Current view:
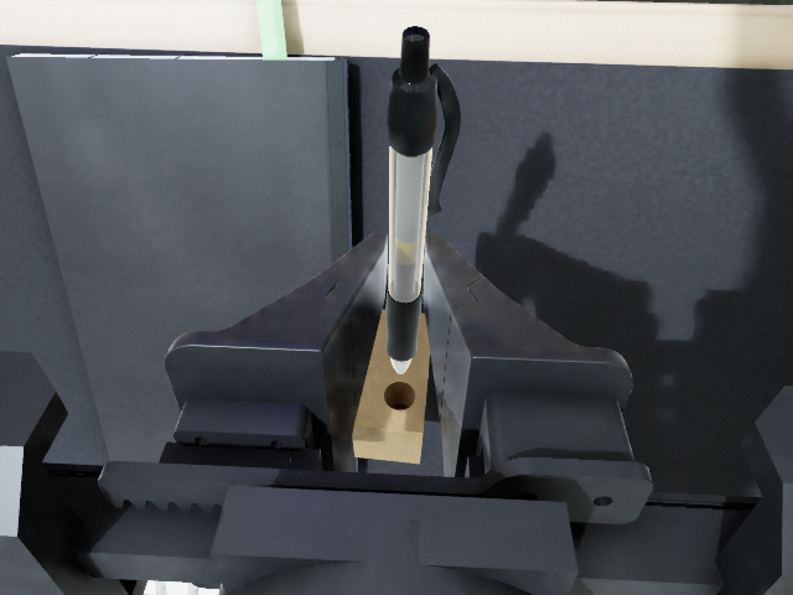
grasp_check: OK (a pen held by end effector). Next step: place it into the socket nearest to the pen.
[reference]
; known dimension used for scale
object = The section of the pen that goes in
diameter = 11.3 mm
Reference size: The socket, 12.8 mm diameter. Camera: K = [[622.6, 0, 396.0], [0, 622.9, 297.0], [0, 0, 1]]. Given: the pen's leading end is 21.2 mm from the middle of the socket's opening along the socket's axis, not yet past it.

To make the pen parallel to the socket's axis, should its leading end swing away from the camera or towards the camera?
Towards
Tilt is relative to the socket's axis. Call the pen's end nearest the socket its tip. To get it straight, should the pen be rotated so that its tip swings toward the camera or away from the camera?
Toward the camera
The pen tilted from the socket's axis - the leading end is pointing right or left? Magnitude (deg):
0.5 degrees left
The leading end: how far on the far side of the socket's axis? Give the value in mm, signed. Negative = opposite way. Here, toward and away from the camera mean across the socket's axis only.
0.1
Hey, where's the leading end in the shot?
[400, 369]
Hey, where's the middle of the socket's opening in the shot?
[399, 395]
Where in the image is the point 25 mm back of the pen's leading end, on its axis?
[401, 337]
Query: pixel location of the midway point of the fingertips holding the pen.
[410, 243]
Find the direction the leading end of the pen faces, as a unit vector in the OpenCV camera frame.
[-0.02, 0.55, 0.84]
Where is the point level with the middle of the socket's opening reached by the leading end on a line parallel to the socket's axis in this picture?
[399, 395]
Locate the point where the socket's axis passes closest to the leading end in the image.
[400, 370]
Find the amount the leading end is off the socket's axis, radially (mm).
0.1
